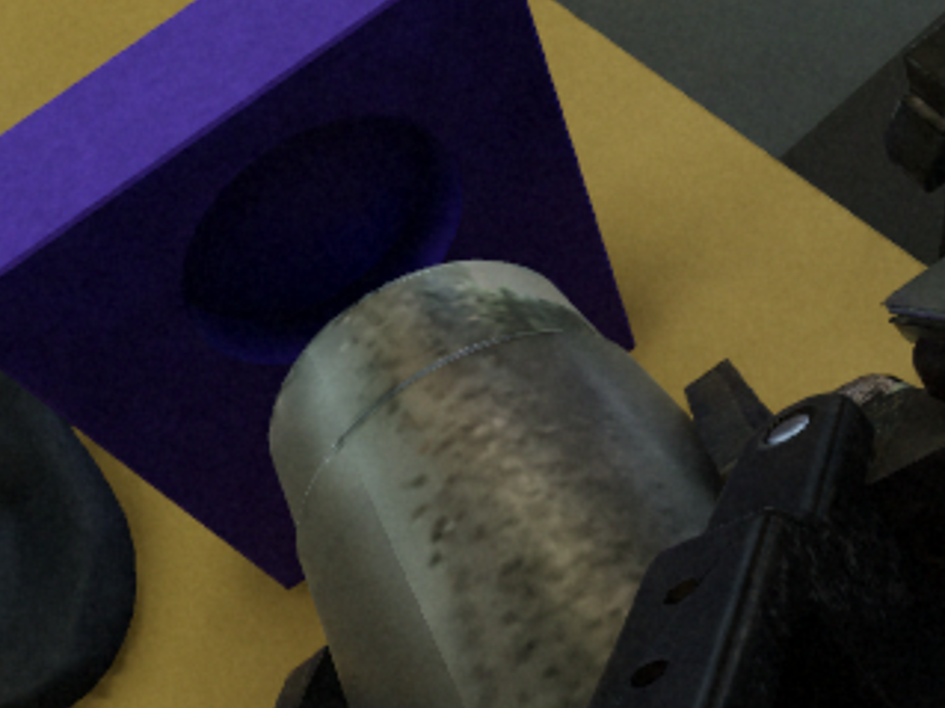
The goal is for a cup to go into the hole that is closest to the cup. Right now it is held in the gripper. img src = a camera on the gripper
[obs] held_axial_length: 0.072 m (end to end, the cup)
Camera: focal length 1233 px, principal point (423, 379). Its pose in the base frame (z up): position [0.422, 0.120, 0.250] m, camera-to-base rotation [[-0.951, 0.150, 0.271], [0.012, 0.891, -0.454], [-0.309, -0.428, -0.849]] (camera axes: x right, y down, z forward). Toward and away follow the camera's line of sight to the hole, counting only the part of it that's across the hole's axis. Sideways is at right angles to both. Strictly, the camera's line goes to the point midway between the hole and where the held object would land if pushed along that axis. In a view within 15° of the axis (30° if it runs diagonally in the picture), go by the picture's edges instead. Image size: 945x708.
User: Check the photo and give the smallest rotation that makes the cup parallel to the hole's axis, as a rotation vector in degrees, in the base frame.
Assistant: [-3, -2, 3]
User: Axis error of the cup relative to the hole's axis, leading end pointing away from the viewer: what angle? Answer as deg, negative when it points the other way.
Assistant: +4
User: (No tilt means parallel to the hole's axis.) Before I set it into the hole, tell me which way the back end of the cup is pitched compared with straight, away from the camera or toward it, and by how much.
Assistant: Toward the camera by 4°
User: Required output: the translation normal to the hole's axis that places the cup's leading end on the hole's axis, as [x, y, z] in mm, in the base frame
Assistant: [-0.4, -0.3, -5.9]
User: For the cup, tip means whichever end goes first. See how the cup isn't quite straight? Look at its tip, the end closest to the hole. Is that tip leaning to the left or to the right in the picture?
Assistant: Right
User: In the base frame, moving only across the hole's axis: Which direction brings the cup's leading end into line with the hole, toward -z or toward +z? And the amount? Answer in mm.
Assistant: 5.9 mm -z
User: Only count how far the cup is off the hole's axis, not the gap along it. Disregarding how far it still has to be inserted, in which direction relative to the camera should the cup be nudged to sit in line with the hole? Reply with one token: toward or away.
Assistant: away
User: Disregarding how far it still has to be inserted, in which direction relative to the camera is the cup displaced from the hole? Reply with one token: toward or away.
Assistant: toward
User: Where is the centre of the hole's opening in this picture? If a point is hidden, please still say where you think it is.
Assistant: (328, 249)
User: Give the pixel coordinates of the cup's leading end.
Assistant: (420, 384)
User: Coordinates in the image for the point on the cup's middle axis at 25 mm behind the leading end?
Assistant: (501, 513)
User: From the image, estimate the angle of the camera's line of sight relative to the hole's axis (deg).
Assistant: 51
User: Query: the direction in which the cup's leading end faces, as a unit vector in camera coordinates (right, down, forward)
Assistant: [-0.43, -0.69, 0.58]
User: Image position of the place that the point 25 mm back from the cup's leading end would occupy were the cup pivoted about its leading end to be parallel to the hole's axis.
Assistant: (511, 512)
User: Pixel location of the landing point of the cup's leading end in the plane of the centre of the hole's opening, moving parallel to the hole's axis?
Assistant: (312, 232)
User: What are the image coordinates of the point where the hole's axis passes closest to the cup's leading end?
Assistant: (435, 399)
